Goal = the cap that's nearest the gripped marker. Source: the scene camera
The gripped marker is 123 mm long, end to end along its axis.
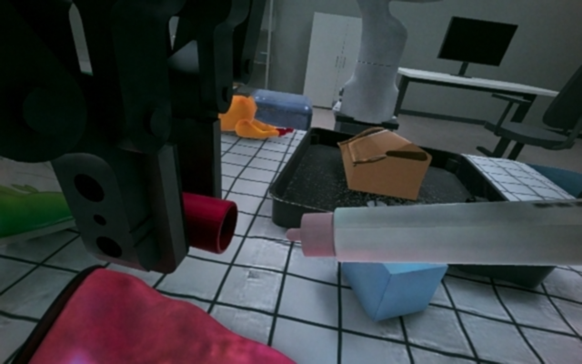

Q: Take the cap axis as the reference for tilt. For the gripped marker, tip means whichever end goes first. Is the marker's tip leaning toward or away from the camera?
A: It's leaning away from the camera.
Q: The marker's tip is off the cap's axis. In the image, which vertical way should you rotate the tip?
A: Up
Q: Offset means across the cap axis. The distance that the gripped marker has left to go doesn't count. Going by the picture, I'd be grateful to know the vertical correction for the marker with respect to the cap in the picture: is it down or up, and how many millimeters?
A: Down, 2 mm
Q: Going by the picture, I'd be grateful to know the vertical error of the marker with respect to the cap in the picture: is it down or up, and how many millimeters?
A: Up, 2 mm
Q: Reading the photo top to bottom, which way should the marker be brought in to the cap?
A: Toward the bottom
